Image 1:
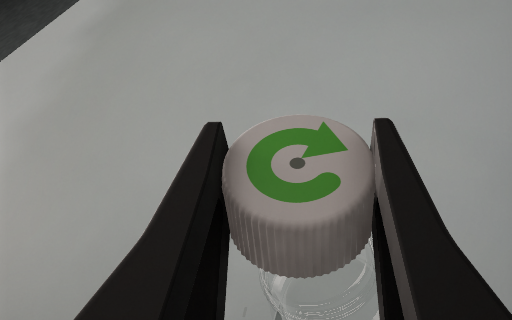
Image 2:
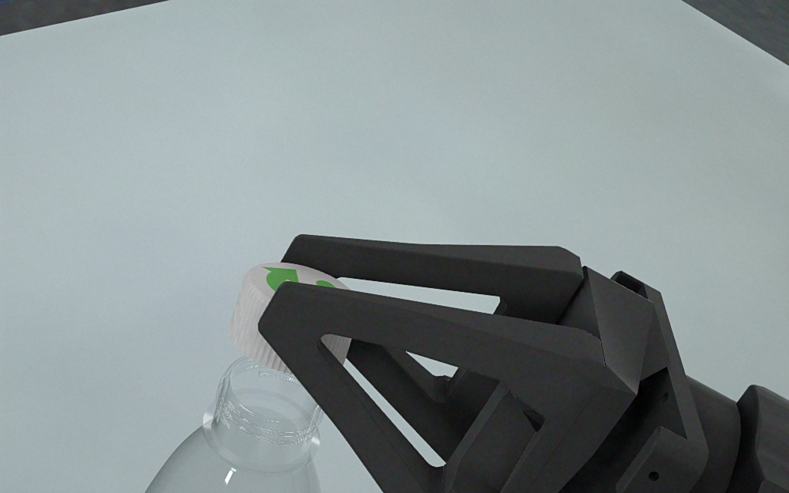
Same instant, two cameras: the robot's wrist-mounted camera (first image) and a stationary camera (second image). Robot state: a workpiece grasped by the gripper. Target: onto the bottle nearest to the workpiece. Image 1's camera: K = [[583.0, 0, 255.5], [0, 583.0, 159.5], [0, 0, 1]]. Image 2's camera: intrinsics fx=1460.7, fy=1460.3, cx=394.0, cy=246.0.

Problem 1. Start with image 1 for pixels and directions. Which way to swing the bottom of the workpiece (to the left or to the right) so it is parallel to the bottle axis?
Right
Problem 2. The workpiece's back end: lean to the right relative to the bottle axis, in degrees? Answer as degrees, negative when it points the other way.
13
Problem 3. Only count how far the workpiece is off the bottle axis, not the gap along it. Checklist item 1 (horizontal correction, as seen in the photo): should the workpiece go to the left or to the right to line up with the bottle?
Left
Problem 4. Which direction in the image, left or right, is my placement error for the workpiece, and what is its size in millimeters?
Right, 1 mm
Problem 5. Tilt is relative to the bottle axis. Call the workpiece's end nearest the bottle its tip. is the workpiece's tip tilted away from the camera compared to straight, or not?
yes
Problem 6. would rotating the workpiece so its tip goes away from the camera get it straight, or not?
no
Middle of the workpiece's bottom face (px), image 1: (300, 216)
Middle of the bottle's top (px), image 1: (313, 255)
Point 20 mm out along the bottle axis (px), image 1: (290, 201)
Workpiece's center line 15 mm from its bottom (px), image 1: (297, 169)
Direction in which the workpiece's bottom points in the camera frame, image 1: [0.08, 0.69, 0.72]
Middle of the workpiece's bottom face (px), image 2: (286, 345)
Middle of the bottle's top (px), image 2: (275, 386)
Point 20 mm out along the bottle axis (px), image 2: (292, 330)
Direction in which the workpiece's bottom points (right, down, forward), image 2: [-0.29, 0.89, 0.35]
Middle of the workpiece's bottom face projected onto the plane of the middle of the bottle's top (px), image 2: (274, 384)
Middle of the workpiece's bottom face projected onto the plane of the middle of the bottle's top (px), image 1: (316, 253)
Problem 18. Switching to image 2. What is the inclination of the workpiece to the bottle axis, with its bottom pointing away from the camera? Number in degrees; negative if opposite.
-14
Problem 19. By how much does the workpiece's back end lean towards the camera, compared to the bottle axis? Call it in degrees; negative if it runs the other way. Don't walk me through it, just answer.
-14
